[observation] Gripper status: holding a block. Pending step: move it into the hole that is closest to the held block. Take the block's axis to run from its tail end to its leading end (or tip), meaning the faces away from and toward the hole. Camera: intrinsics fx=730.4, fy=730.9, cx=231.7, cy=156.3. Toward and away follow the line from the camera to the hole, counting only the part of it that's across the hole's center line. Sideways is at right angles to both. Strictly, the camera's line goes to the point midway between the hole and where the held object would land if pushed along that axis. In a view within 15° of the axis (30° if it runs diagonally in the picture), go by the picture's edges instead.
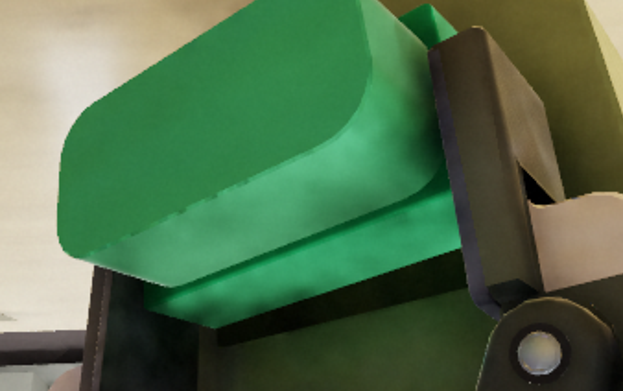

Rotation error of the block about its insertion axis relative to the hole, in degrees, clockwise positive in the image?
-2
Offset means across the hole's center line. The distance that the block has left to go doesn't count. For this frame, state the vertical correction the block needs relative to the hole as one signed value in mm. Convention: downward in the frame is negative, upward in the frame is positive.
-2.8 mm
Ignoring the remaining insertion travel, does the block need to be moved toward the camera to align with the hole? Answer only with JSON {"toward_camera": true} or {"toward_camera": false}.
{"toward_camera": true}
